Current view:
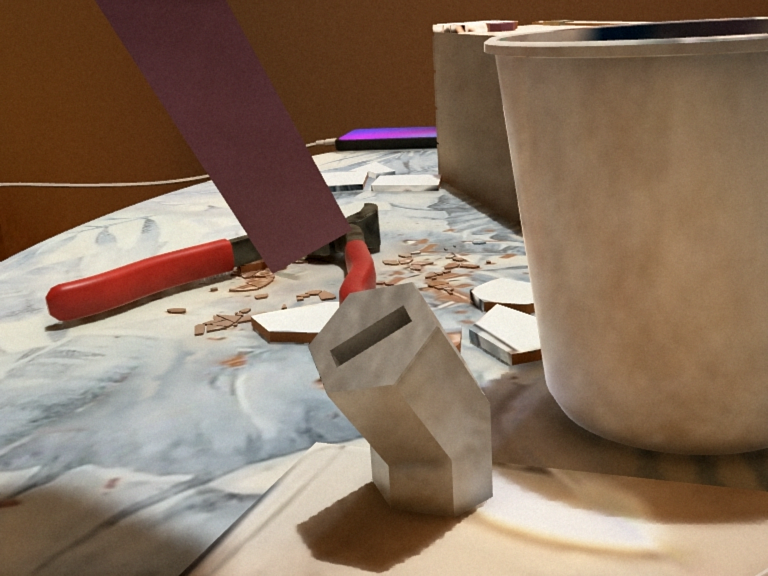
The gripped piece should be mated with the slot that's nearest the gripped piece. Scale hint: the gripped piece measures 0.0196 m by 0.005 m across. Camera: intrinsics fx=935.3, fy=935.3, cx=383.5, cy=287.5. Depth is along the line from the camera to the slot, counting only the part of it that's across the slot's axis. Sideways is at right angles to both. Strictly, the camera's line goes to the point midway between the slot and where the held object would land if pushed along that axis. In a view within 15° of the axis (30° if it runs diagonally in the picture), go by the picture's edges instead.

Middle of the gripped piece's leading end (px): [309, 246]
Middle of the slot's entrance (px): [370, 336]
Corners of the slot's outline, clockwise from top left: [329, 350], [403, 305], [412, 321], [336, 367]
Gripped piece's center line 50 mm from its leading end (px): [193, 52]
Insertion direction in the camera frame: [0.43, 0.61, 0.66]
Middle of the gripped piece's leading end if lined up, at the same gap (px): [308, 253]
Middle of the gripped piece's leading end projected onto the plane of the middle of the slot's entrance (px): [371, 329]
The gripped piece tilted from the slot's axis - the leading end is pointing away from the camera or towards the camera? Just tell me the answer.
Towards
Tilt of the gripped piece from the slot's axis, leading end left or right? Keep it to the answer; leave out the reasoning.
Left
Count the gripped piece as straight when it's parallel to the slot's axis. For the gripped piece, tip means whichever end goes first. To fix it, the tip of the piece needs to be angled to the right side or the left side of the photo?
It needs to be angled to the right side.
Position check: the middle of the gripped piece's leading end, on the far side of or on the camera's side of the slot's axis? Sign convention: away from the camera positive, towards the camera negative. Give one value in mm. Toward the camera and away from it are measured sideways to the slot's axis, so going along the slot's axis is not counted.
1.7
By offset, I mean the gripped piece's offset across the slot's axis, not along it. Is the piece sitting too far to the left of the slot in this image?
No
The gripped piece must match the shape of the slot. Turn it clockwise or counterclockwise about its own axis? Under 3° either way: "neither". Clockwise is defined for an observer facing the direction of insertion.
neither
